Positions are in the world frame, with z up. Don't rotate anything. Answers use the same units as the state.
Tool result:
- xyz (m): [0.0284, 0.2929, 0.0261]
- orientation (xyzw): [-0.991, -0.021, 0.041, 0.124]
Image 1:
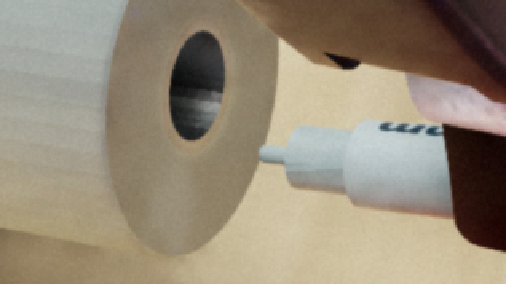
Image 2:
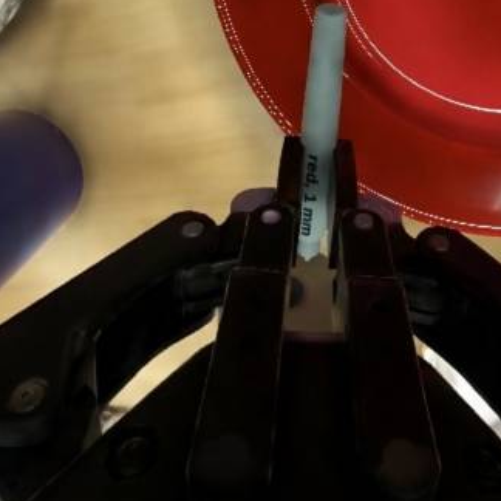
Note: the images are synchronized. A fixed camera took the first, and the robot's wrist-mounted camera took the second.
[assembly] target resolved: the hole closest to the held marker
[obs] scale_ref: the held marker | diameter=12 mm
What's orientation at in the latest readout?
[-0.991, -0.021, 0.041, 0.124]
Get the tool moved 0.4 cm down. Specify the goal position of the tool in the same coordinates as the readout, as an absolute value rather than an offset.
[0.0284, 0.2929, 0.0221]
